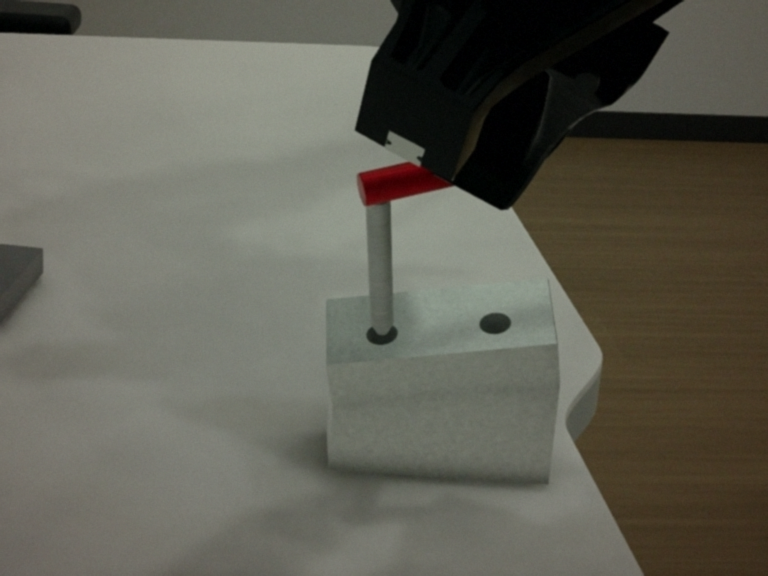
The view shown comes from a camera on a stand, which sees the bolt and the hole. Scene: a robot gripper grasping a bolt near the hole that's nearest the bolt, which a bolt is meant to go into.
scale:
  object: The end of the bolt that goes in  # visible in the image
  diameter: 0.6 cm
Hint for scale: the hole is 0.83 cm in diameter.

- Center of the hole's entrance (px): (382,334)
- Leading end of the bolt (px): (382,331)
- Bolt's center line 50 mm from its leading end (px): (377,192)
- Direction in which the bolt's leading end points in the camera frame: [0.02, 0.67, 0.74]
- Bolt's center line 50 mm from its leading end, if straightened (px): (359,176)
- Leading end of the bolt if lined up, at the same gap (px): (379,318)
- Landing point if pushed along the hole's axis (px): (384,347)
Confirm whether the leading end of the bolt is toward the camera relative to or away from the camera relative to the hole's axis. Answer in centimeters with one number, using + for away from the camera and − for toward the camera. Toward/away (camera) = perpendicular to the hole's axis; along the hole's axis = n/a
-0.52
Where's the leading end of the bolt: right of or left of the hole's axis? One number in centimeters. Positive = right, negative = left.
0.02
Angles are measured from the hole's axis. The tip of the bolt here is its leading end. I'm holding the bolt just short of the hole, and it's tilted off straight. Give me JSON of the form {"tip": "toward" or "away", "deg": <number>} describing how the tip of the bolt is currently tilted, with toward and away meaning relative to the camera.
{"tip": "away", "deg": 7}
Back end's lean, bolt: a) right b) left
a
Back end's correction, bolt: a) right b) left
b
